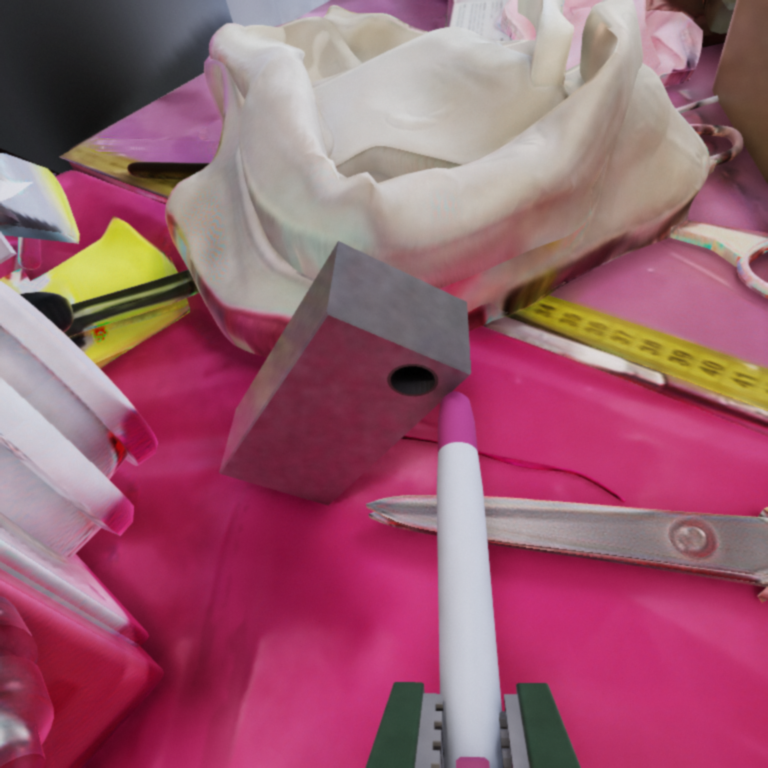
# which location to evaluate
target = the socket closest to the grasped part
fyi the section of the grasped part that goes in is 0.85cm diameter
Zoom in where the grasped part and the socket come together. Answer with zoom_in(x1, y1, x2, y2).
zoom_in(360, 320, 570, 530)
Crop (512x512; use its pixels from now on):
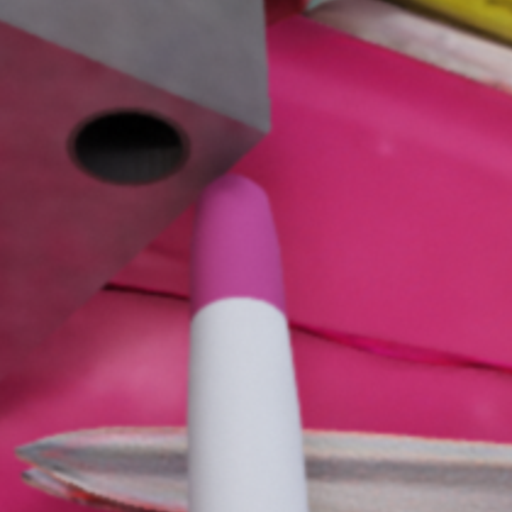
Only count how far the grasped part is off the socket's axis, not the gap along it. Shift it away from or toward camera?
Toward
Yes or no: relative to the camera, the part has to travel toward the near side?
Yes
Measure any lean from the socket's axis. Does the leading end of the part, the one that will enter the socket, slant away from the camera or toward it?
away
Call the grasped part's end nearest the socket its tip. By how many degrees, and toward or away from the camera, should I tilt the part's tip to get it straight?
7 degrees, toward the camera.
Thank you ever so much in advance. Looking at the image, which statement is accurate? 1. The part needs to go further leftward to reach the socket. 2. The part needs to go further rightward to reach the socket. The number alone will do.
1
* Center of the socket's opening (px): (128, 148)
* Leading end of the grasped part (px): (231, 188)
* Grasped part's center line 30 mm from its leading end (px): (245, 457)
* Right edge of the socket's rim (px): (183, 147)
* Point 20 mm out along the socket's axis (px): (123, 330)
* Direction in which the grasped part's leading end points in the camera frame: [0.05, -0.70, 0.72]
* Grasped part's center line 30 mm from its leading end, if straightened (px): (241, 479)
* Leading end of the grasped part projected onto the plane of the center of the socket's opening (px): (231, 180)
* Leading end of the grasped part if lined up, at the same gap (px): (128, 156)
